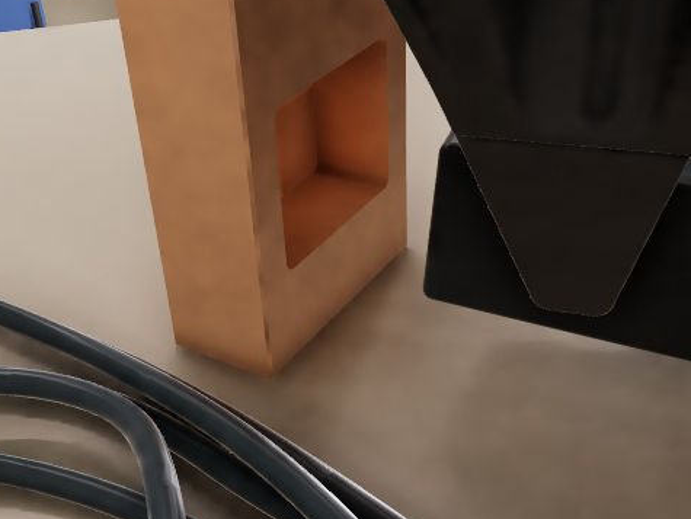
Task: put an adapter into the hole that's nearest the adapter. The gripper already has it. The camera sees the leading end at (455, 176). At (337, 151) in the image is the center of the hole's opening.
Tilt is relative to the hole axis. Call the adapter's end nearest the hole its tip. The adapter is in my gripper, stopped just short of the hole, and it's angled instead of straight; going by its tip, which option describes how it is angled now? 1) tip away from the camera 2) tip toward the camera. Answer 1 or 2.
2
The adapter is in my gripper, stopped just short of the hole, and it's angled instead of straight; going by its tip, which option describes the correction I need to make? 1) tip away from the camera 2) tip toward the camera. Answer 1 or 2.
1
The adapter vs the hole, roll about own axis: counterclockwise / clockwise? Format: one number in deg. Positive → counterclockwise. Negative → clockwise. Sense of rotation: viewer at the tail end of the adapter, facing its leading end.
0.3
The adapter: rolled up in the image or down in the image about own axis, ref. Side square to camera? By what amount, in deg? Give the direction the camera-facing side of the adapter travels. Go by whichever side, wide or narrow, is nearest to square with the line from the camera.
29.4° down
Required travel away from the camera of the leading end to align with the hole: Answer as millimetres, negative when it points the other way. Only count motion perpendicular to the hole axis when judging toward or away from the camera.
0.2
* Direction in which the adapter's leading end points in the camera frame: [-0.90, -0.23, 0.36]
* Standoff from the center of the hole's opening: 24.4 mm
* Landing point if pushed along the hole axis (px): (337, 152)
